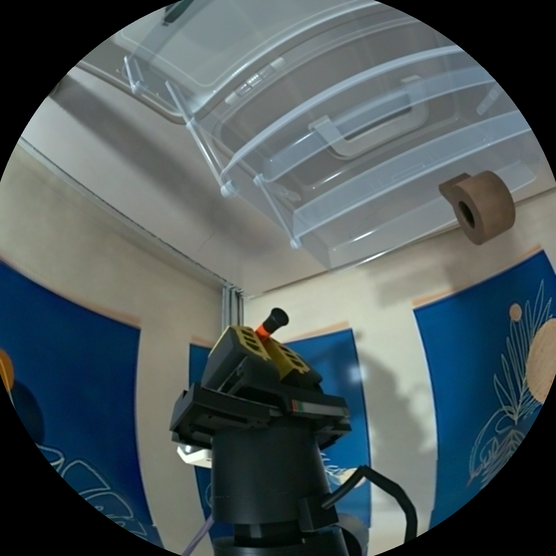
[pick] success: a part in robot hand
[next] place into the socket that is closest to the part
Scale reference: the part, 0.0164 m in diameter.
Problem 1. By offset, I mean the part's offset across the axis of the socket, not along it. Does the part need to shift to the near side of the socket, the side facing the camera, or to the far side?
far
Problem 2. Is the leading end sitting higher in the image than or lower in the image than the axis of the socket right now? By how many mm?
Lower, 11.6 mm
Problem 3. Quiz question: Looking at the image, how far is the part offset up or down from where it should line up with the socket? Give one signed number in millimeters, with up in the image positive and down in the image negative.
-11.6 mm
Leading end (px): (281, 315)
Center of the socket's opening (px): (466, 215)
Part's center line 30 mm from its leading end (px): (260, 334)
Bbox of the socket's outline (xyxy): [458, 200, 474, 230]
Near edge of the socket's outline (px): (471, 212)
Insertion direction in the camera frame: [0.77, -0.38, -0.52]
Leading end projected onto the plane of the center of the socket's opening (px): (480, 229)
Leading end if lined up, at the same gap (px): (283, 298)
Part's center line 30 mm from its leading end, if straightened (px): (253, 325)
